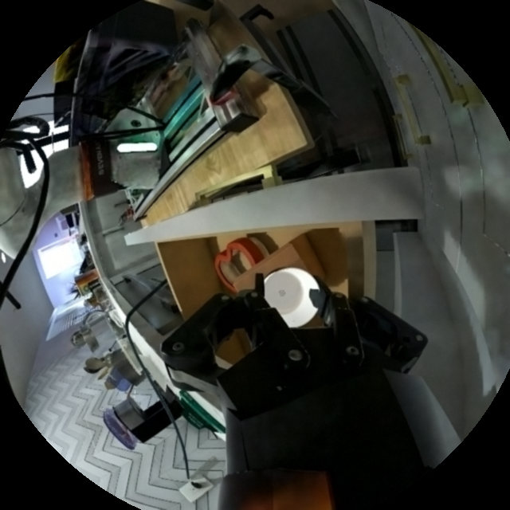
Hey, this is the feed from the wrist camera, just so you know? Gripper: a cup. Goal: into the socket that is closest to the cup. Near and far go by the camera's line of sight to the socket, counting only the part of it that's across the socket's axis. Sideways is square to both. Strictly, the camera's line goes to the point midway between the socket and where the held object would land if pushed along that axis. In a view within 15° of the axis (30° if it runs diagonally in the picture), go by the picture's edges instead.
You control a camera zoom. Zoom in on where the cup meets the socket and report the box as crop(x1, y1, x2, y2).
crop(240, 240, 340, 340)
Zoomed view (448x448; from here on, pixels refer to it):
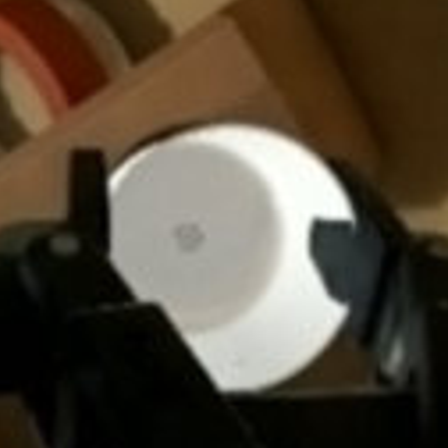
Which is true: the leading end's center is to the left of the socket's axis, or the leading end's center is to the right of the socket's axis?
Left
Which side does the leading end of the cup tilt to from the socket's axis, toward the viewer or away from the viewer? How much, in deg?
Away, 12.4 degrees
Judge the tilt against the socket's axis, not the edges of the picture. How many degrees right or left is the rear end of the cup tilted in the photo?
5.9° right.
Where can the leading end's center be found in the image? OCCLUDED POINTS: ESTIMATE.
(187, 237)
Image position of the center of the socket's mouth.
(196, 219)
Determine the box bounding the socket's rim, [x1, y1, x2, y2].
[97, 122, 292, 311]
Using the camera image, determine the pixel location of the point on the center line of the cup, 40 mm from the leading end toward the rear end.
(221, 256)
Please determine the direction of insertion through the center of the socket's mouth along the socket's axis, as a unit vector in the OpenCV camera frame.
[-0.02, -0.13, 0.99]
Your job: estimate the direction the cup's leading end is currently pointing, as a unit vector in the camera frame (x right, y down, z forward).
[-0.01, 0.11, 0.99]
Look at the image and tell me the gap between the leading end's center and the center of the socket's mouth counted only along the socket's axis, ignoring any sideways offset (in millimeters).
9.4 mm
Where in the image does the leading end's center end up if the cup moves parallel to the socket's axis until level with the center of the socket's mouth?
(181, 224)
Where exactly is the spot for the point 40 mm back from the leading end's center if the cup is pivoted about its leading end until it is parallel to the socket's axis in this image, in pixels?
(221, 307)
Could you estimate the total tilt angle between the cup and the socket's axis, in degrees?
13.7 degrees
